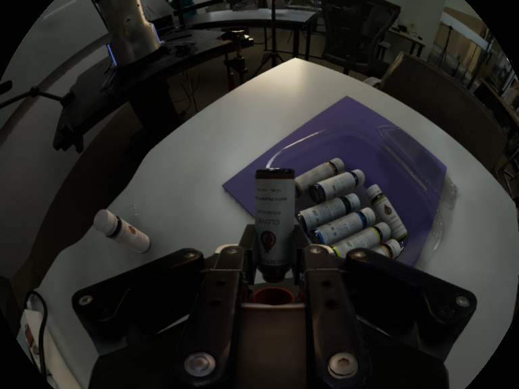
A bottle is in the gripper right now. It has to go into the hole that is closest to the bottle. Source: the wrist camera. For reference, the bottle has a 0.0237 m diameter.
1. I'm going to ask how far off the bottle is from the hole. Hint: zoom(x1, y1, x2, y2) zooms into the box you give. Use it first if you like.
zoom(180, 150, 380, 350)
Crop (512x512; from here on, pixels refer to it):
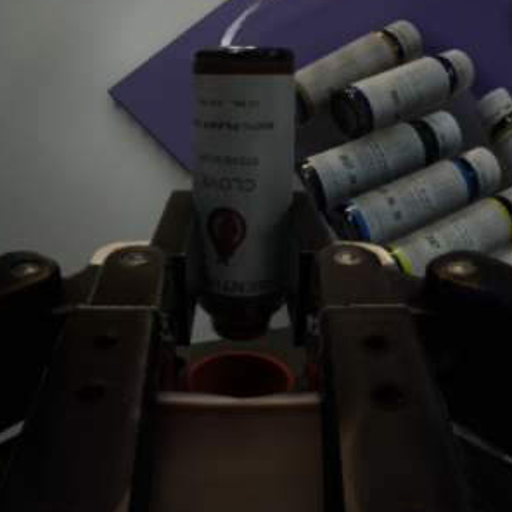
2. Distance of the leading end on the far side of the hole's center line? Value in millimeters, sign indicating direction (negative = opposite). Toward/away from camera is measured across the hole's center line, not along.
7
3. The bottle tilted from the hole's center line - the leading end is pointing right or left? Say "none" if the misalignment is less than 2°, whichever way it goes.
none
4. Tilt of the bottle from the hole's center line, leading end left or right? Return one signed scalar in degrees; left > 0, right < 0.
-1
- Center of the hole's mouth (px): [240, 379]
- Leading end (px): [240, 324]
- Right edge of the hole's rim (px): [288, 380]
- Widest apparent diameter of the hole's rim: 96 px
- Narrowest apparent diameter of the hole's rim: 54 px
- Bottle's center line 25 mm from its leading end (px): [242, 235]
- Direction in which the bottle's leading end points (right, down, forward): [0.00, 0.99, 0.10]
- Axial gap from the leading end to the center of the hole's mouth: 12 mm
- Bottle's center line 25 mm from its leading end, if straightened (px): [244, 235]
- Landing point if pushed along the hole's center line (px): [238, 363]
